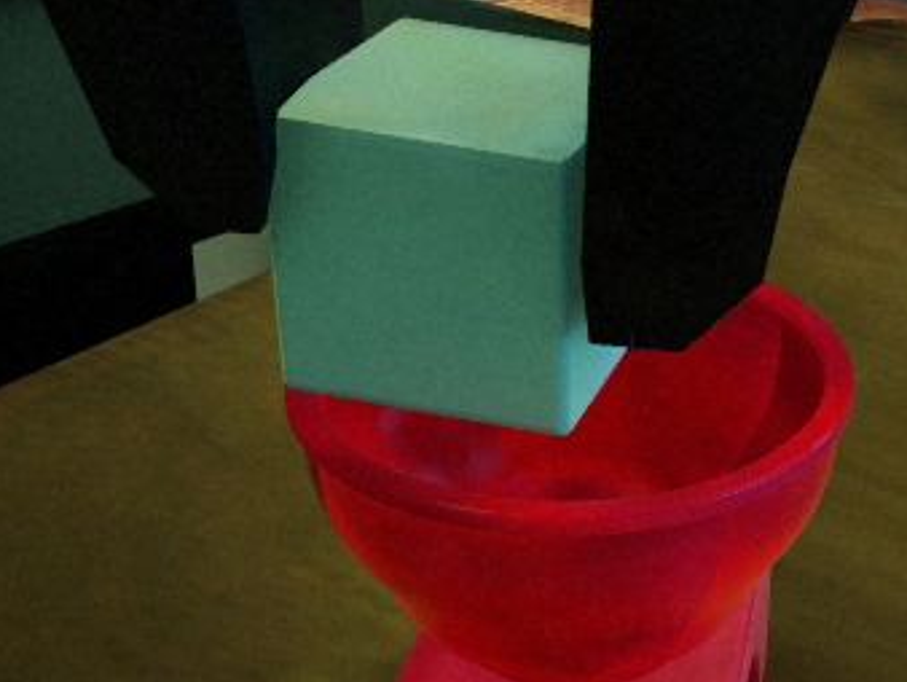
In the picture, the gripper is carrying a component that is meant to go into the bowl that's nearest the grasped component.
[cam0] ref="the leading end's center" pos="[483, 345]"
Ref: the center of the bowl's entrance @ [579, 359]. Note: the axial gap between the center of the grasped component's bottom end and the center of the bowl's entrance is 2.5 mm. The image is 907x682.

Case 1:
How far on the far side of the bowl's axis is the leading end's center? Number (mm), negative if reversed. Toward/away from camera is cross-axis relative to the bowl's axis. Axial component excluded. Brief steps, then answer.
Leading end at [483, 345], bowl at [579, 359]
Gap along the axis ≈ 2.5 mm
Pushed straight in, it lands at [484, 372]
Its miss has a component of 10.5 px nearer to the camera
Scale that way ≈ 5.79 px/mm
Offset = 10.5 / 5.79 = 1.8 mm
Final answer: -1.8

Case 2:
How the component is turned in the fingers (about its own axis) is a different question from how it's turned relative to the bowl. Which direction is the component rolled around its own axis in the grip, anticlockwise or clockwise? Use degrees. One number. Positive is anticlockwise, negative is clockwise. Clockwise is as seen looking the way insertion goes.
-8

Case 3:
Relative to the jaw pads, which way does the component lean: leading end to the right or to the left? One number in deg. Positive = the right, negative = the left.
0

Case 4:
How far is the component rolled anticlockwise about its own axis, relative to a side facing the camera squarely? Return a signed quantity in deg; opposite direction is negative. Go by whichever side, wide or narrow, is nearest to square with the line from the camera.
-23
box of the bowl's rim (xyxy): [315, 253, 826, 497]
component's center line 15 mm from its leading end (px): [479, 179]
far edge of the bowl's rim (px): [571, 253]
